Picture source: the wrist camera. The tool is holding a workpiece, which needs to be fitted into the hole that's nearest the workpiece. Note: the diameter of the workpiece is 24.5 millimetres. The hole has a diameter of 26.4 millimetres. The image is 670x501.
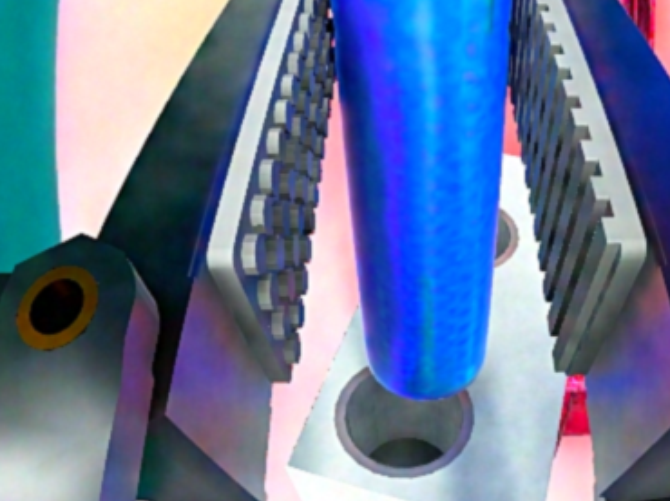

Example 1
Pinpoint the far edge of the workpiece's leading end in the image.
[425, 317]
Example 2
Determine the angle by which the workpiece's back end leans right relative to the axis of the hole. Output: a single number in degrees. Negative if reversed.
-0.9
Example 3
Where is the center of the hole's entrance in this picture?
[403, 414]
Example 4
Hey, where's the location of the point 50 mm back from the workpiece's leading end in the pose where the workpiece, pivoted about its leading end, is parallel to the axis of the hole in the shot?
[429, 171]
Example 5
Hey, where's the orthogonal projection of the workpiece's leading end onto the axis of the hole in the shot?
[402, 383]
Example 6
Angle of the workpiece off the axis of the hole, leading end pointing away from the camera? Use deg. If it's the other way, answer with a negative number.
-6.0
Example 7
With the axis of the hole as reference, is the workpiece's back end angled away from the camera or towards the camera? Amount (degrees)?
away, 6.0°
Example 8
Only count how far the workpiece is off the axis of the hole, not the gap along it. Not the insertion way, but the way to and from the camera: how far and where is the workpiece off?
5.9 mm too far from the camera
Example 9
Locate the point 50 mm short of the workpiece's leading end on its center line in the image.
[423, 151]
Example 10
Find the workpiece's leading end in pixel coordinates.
[426, 358]
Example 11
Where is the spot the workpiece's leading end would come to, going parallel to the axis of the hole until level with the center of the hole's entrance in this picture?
[425, 391]
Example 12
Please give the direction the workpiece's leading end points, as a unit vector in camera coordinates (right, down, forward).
[0.01, 0.80, 0.61]
